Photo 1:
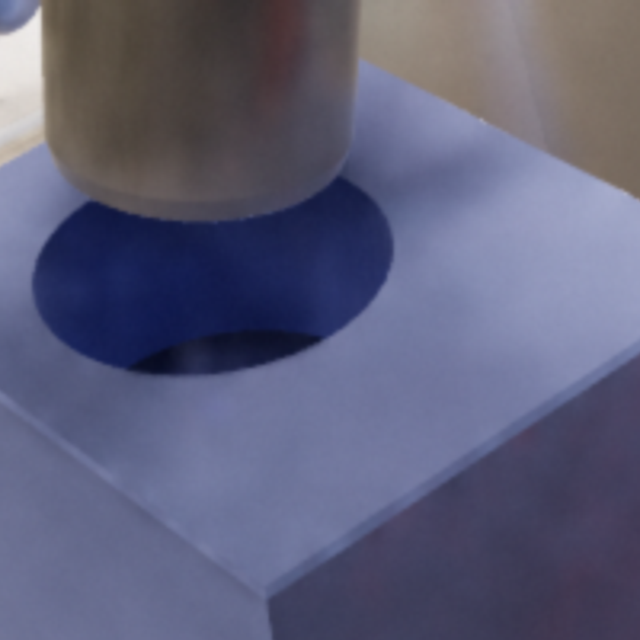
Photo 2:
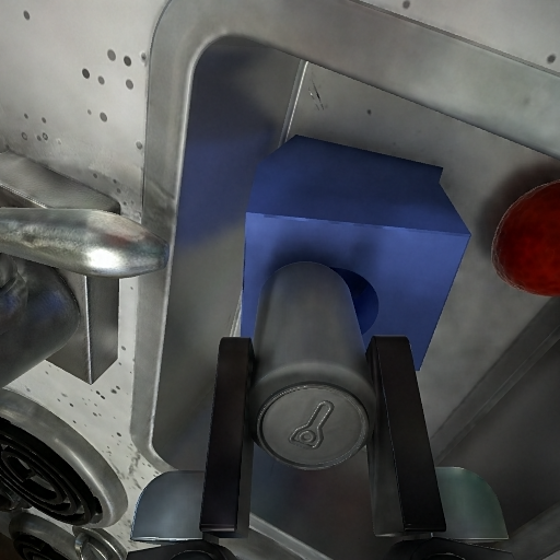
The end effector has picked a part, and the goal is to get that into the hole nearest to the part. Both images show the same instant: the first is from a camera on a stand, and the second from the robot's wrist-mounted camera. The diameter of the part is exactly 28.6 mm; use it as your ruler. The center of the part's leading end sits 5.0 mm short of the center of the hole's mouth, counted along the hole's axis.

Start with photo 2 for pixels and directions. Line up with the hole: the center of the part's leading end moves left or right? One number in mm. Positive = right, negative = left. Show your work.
Leading end at (304, 301), hole at (328, 309)
Gap along the axis ≈ 5.0 mm
Pushed straight in, it lands at (304, 291)
Its miss has a component of 22.8 px left
Scale that way ≈ 3.09 px/mm
Offset = 22.8 / 3.09 = 7.4 mm
Answer: 7.4
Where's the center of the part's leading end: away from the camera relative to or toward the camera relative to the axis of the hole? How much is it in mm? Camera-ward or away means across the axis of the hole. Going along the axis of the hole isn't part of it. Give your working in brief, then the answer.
Photo 2: leading end at (304, 301), hole at (328, 309)
Photo 1: leading end at (198, 150), hole at (211, 260)
Let g be the gap along the axis, d the offset away from photo 2's camera, and s the offset to the right in photo 2
s ≈ -7.4 mm
In photo 2 it looks -2.9 mm out along the axis: 0.63 g + 0.78 d + 0.03 s = -2.9
In photo 1 it looks 10.2 mm out along the axis: 0.81 g - 0.4 d - 0.42 s = 10.2
Solving: g = 5.0 mm, d = -7.5 mm
Answer: 7.5 mm toward
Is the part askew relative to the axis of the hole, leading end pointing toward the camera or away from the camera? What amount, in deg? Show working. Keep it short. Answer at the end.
If it were straight, the part would be seen about 38° from end-on
It's seen about 28° from end-on
Its rear end leans 38 - 28 = 10° toward the camera, so its leading end points away from the camera
Answer: 10° away
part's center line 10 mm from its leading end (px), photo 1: (199, 51)
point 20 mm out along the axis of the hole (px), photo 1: (183, 72)
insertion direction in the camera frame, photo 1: [0.16, 0.74, 0.65]
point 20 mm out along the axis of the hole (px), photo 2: (331, 352)
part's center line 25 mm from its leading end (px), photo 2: (307, 346)
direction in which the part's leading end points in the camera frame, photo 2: [0.02, -0.43, 0.90]
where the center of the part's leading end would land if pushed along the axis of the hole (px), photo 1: (205, 195)
